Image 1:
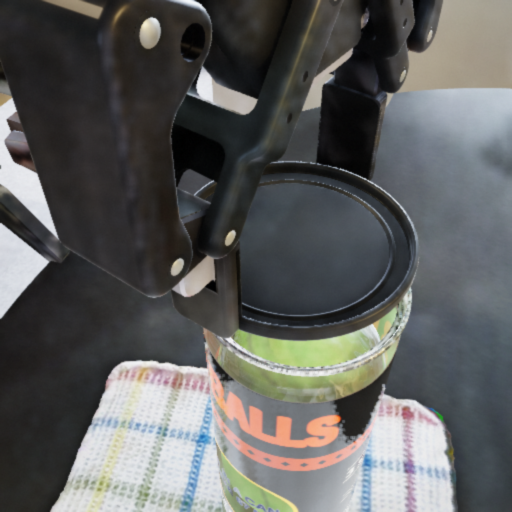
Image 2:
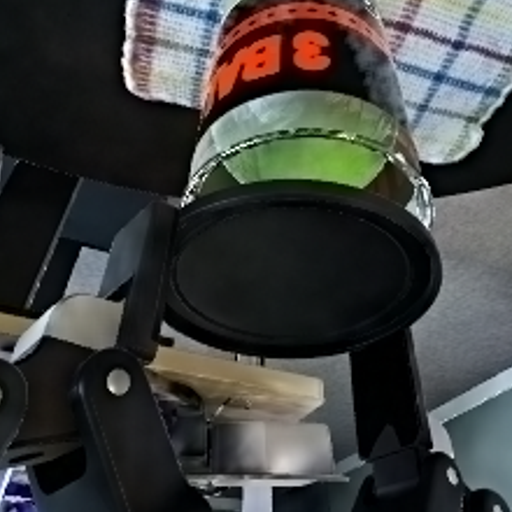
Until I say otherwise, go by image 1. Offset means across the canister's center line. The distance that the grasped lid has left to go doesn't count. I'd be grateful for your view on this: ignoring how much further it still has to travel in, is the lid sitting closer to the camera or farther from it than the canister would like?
farther
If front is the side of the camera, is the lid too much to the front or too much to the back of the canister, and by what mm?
Too much to the back, 3.6 mm.
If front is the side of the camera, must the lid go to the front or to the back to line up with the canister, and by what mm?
To the front, 3.6 mm.
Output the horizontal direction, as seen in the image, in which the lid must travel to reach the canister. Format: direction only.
right
